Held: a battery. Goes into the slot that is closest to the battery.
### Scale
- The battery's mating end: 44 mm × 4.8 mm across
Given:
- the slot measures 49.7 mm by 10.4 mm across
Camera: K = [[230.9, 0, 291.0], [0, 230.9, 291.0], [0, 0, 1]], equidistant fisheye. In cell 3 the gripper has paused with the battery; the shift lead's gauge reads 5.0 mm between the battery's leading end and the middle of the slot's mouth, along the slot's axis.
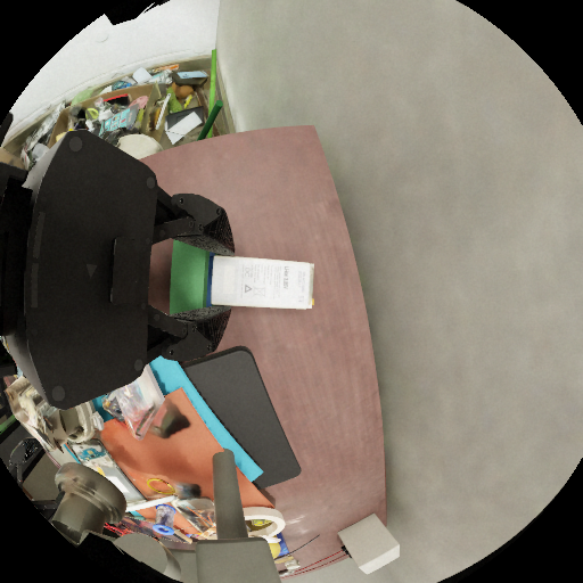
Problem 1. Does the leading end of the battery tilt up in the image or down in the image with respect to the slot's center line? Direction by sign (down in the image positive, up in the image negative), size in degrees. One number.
1
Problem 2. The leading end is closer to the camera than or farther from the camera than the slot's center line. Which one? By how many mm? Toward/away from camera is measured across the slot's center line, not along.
Unclear from this view: somewhere between 14.0 mm closer and 3.0 mm closer. I'd look again from closer, or from another side.
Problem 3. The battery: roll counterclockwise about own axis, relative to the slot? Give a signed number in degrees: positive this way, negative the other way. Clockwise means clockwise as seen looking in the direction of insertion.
-4
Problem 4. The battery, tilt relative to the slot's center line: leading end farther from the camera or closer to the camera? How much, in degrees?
closer, 19°
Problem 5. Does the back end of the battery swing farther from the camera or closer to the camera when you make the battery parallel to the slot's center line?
closer
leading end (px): (212, 279)
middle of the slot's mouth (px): (210, 282)
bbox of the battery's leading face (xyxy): [210, 255, 214, 304]
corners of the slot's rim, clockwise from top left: (209, 255), (214, 256), (211, 308), (206, 310)
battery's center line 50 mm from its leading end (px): (267, 283)
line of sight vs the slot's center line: 65°
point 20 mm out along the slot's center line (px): (230, 284)
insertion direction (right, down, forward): [-0.99, -0.08, 0.08]
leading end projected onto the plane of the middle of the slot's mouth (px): (207, 279)
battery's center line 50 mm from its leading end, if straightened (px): (266, 283)
